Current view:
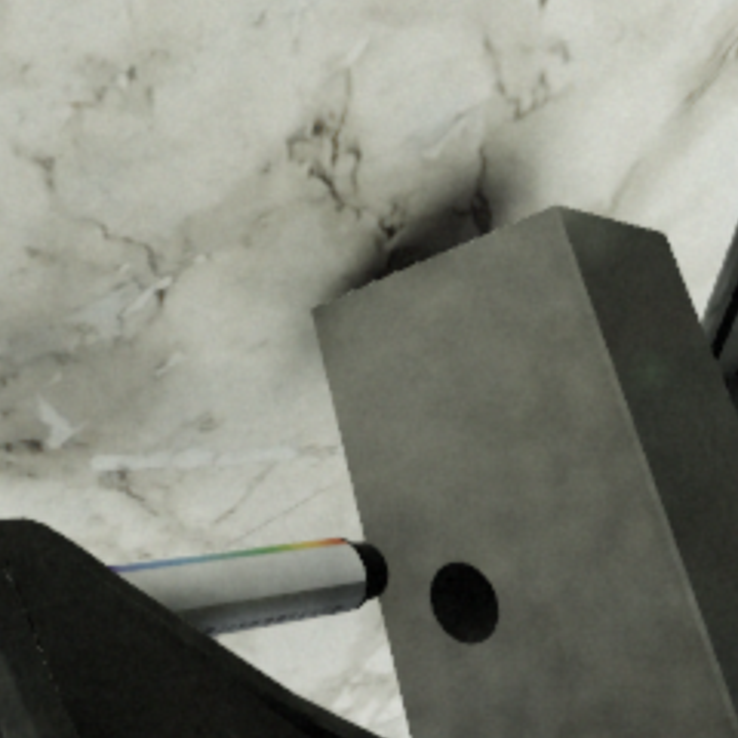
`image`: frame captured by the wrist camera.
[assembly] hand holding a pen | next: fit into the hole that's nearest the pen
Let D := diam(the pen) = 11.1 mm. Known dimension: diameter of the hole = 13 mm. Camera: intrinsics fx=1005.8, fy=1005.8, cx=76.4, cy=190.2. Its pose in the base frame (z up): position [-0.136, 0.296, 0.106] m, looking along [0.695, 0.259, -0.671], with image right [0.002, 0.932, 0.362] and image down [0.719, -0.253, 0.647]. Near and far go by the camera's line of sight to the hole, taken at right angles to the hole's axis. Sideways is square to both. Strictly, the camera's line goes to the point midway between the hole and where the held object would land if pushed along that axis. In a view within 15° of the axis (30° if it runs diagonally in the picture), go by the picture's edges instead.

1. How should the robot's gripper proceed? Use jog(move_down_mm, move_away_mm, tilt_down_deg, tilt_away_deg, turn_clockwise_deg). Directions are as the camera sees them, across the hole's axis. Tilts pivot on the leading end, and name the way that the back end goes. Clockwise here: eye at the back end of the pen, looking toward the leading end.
jog(6.8, -3.1, -1, 0, 0)
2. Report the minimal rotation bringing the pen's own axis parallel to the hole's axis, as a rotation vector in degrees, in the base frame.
[1, -1, 0]
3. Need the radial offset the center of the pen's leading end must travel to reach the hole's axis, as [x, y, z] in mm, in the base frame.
[0.2, -0.1, 7.5]
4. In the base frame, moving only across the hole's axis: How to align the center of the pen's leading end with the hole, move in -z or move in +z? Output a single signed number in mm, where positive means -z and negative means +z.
-7.5
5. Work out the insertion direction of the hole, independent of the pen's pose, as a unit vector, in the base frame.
[0.51, 0.86, 0.00]
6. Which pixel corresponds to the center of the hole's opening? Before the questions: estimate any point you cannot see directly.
(463, 602)
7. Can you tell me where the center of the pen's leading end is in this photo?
(367, 570)
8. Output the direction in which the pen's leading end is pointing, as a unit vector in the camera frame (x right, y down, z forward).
[0.80, 0.13, 0.59]
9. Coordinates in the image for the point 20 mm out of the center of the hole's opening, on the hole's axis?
(389, 613)
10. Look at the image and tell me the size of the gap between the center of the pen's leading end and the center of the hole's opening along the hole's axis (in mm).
19.2 mm
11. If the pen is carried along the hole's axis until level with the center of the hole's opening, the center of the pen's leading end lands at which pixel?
(437, 562)
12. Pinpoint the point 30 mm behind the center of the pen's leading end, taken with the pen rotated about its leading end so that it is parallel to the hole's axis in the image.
(236, 584)
